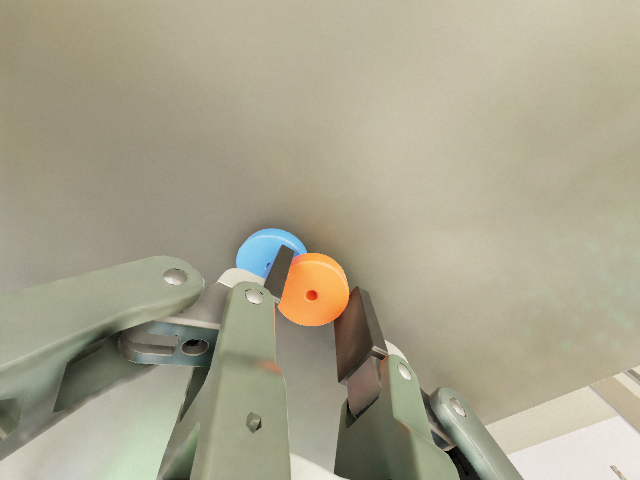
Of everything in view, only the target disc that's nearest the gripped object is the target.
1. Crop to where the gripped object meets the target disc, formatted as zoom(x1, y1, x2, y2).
zoom(180, 150, 440, 410)
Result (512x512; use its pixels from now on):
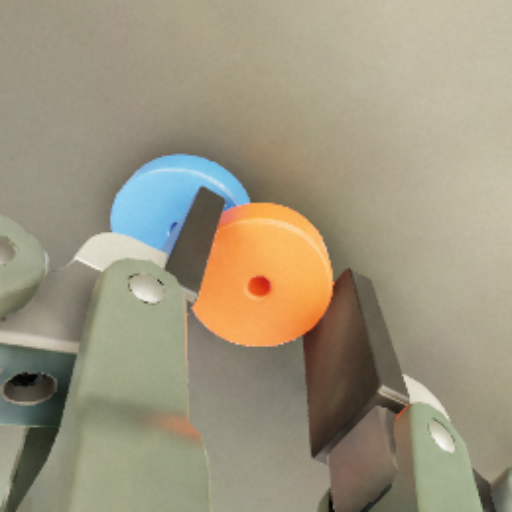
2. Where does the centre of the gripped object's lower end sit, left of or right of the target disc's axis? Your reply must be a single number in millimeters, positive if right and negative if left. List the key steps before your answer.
Leading end at (260, 264), target disc at (180, 232)
Gap along the axis ≈ 2.0 mm
Pushed straight on, it lands at (260, 260)
Its miss has a component of 84.5 px right
Scale that way ≈ 3.96 px/mm
Offset = 84.5 / 3.96 = 21.3 mm
So: 21.3
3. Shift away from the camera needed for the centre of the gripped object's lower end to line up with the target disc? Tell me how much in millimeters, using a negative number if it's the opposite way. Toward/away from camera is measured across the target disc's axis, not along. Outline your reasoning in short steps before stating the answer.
Leading end at (260, 264), target disc at (180, 232)
Gap along the axis ≈ 2.0 mm
Pushed straight on, it lands at (260, 260)
Its miss has a component of 9.1 px farther from the camera
Scale that way ≈ 3.34 px/mm
Offset = 9.1 / 3.34 = 2.7 mm
So: -2.7
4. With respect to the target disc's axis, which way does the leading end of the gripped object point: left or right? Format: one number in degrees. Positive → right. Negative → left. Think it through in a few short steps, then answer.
Leading end at (260, 264)
10 mm back along its center line: (259, 288)
If it were straight, that would be at (257, 289)
The difference has a component of 1.0 px right
At about 4.29 px/mm, that's 1.0 / 4.29 = 0.2 mm
Its rear end leans asin(0.2 / 10) = 1° that way, so its leading end points left
So: -1
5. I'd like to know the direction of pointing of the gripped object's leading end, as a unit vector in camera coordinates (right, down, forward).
[-0.01, -0.36, 0.93]
